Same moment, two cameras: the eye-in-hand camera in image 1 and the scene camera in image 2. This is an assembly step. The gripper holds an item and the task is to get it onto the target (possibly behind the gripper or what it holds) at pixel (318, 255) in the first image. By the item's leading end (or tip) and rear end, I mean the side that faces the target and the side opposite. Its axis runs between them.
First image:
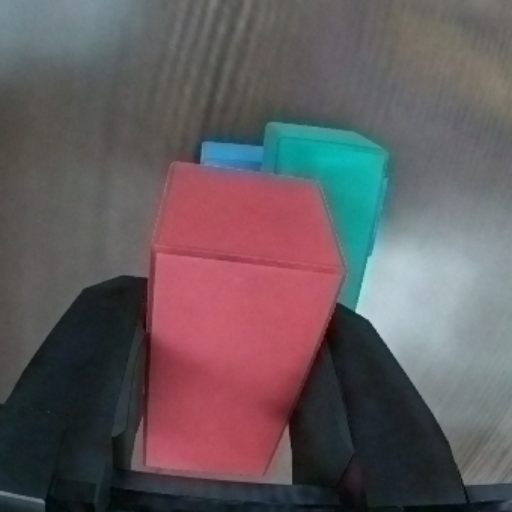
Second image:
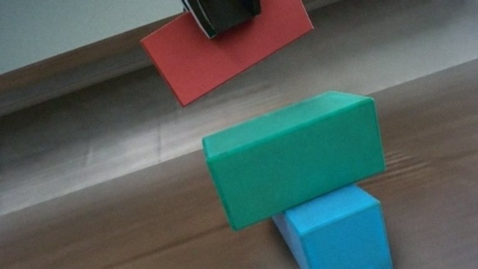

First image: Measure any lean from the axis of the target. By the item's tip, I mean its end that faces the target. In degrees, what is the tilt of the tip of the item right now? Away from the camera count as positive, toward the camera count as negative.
-10°
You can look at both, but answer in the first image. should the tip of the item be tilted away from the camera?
yes
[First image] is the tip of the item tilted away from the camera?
no
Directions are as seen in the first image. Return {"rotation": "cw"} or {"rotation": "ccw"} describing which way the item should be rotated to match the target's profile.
{"rotation": "ccw"}
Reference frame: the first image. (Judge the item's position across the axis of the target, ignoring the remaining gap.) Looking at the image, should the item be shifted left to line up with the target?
No
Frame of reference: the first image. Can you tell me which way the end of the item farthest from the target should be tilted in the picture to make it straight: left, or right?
Right
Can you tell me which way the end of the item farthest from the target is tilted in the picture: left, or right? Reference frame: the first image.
Left
